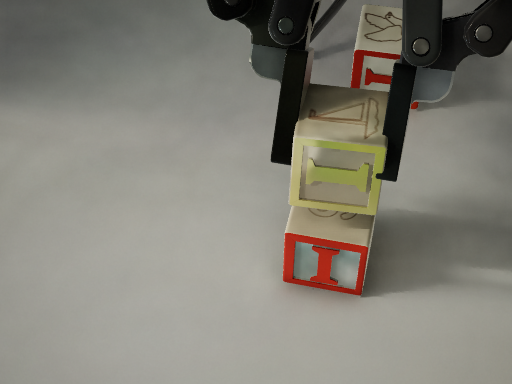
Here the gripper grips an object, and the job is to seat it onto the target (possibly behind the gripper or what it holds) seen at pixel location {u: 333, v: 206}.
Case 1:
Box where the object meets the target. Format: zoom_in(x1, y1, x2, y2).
zoom_in(220, 60, 440, 280)
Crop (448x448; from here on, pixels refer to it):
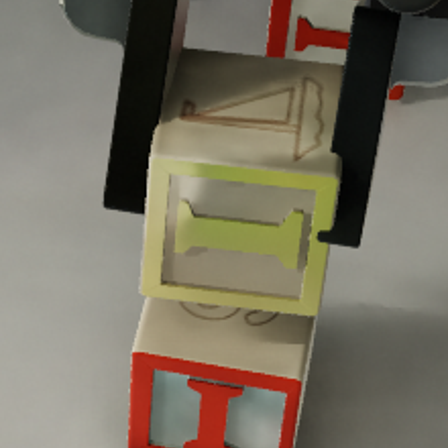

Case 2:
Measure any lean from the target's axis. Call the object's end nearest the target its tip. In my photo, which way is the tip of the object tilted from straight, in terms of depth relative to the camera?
Toward the camera

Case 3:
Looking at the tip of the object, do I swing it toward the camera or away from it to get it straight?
Away

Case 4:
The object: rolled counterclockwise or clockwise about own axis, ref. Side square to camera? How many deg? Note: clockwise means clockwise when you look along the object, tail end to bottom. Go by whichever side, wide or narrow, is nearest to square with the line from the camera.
0°

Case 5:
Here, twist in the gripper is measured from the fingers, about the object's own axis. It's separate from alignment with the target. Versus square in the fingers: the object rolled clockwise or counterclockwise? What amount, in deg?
counterclockwise, 4°

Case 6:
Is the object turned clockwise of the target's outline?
No.

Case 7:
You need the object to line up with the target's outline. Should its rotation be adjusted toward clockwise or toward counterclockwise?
It should be adjusted toward clockwise.

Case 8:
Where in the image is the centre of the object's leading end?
(235, 248)

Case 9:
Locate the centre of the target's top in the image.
(231, 298)

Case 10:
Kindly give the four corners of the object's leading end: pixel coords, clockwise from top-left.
(158, 183), (327, 202), (319, 319), (138, 297)

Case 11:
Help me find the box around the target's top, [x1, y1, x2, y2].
[130, 220, 328, 382]

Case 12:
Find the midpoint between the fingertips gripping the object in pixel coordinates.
(235, 220)

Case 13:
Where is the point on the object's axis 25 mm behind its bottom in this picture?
(249, 129)

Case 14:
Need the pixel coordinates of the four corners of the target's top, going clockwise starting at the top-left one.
(164, 220), (328, 247), (303, 382), (130, 351)

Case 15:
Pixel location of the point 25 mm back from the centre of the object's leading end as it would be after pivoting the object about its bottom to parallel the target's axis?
(246, 145)

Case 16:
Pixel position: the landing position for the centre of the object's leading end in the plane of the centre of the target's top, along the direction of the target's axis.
(230, 297)
